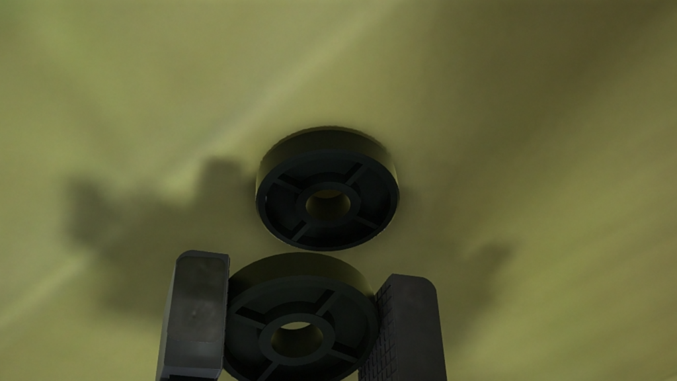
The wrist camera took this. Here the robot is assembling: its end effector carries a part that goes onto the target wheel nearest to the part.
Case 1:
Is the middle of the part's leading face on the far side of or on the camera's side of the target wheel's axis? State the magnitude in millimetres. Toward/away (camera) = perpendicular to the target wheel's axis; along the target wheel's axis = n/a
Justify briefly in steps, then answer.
Leading end at [294, 311], target wheel at [328, 205]
Gap along the axis ≈ 22.1 mm
Pushed straight on, it lands at [292, 215]
Its miss has a component of 8.1 px away from the camera
Scale that way ≈ 3.76 px/mm
Offset = 8.1 / 3.76 = 2.2 mm
Final answer: 2.2 mm to the far side

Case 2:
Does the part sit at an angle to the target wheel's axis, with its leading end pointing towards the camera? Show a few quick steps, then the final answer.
If it were straight, the part would be seen about 54° from end-on
It's seen about 46° from end-on
Its rear end leans 54 - 46 = 8° towards the camera, so its leading end points away from the camera
Final answer: No

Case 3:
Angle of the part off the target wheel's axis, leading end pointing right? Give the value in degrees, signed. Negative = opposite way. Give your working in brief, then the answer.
Leading end at [294, 311]
10 mm back along its center line: [299, 359]
If it were straight, that would be at [295, 364]
The difference has a component of 4.2 px right
At about 6.52 px/mm, that's 4.2 / 6.52 = 0.6 mm
Its rear end leans asin(0.6 / 10) = 3° that way, so its leading end points left
Final answer: -3

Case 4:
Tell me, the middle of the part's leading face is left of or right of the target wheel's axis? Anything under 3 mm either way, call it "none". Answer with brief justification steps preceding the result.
Leading end at [294, 311], target wheel at [328, 205]
Gap along the axis ≈ 22.1 mm
Pushed straight on, it lands at [292, 215]
Its miss has a component of 36.3 px left
Scale that way ≈ 5.36 px/mm
Offset = 36.3 / 5.36 = 6.8 mm
Final answer: Left

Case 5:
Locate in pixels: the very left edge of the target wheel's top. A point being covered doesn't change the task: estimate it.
[255, 208]

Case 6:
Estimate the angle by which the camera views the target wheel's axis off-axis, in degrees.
45

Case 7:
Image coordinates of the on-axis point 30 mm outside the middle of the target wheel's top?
[338, 342]
